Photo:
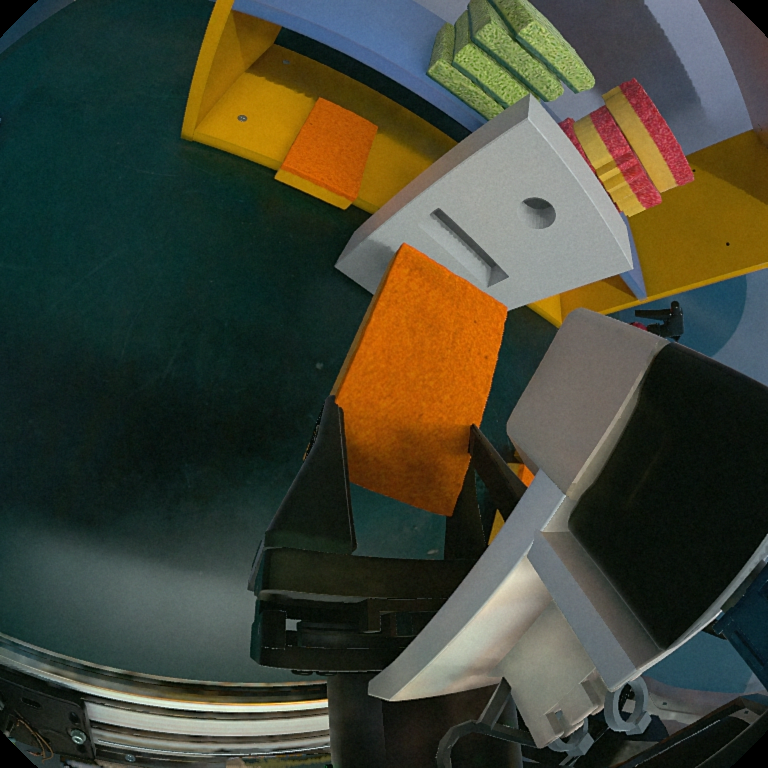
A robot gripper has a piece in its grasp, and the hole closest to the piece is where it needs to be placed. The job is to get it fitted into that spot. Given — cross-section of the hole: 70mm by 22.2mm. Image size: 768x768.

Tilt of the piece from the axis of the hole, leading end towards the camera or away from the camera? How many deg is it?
3 degrees towards

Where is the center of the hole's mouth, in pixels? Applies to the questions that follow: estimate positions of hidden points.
x=465, y=250

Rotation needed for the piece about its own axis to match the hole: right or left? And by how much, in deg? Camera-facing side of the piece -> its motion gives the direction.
11 degrees right

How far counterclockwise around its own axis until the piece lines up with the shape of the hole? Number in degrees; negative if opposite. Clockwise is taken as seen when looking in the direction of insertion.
-11

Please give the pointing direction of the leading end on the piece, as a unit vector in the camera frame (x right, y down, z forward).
[0.34, -0.89, 0.32]

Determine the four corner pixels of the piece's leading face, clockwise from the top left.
x=405, y=239, x=509, y=307, x=487, y=319, x=388, y=259

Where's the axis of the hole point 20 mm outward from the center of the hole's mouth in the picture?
x=458, y=271

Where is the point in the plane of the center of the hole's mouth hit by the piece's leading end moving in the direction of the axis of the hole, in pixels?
x=466, y=231

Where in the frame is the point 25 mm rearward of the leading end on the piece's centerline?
x=438, y=319

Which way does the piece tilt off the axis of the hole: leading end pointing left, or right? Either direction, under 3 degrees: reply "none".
none

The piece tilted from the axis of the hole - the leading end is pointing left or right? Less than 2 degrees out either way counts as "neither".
neither

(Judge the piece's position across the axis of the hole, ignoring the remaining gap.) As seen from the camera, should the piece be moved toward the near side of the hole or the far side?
far

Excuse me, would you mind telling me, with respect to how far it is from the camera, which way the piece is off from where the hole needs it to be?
Too near the camera

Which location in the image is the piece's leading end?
x=450, y=282
